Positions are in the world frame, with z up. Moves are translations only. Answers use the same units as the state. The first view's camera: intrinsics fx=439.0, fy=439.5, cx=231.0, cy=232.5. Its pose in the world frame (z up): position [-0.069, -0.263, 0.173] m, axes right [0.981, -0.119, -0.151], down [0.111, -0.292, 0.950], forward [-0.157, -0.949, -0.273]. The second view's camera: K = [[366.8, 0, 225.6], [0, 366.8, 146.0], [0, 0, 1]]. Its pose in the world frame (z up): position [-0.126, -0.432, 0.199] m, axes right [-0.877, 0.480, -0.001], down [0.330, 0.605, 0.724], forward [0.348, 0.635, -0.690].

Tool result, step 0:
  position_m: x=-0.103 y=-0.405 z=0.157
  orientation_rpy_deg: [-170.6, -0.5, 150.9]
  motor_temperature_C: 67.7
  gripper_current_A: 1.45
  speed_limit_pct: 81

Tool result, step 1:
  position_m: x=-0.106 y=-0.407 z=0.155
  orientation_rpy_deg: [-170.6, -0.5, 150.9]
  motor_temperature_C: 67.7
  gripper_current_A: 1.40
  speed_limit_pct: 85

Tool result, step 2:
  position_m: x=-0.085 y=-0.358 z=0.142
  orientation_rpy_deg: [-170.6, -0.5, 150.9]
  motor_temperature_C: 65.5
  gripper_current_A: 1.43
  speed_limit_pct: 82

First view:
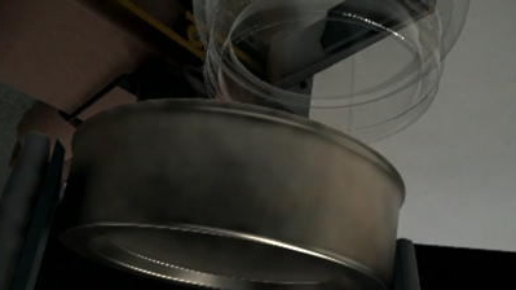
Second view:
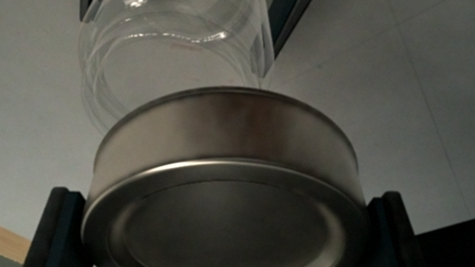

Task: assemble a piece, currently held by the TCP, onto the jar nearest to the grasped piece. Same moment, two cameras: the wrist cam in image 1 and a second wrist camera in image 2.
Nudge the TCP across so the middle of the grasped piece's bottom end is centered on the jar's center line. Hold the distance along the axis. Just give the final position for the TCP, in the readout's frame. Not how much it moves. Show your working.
Now at x=-0.085 y=-0.358 z=0.142
Move by x=0.016 y=-0.011 z=0.000
x: -0.085 + 0.016 = -0.069
y: -0.358 - 0.011 = -0.369
z: 0.142 + 0.000 = 0.142
Final answer: x=-0.069 y=-0.369 z=0.142

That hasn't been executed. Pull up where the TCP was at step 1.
x=-0.106 y=-0.407 z=0.155

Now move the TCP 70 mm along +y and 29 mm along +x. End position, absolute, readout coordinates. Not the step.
x=-0.056 y=-0.288 z=0.142
